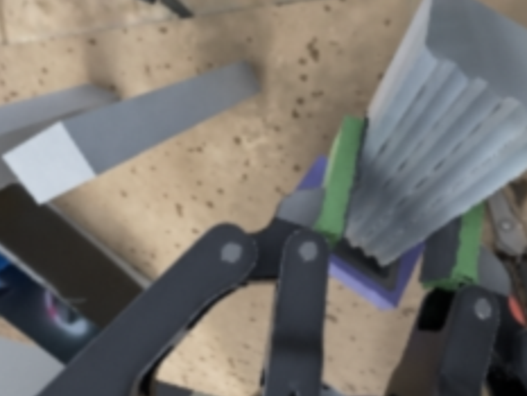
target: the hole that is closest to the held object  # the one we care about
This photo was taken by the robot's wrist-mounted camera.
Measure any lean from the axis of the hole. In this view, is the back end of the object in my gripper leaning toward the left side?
No
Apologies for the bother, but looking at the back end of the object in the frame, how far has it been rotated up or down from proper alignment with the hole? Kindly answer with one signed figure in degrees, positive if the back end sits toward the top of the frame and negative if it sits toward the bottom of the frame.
+5°
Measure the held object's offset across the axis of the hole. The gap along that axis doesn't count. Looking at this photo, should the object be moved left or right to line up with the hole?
It should be moved right.
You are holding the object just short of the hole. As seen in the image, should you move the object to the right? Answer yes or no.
Yes
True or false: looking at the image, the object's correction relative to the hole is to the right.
True
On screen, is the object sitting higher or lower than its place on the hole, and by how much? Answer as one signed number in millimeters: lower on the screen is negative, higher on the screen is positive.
+4 mm
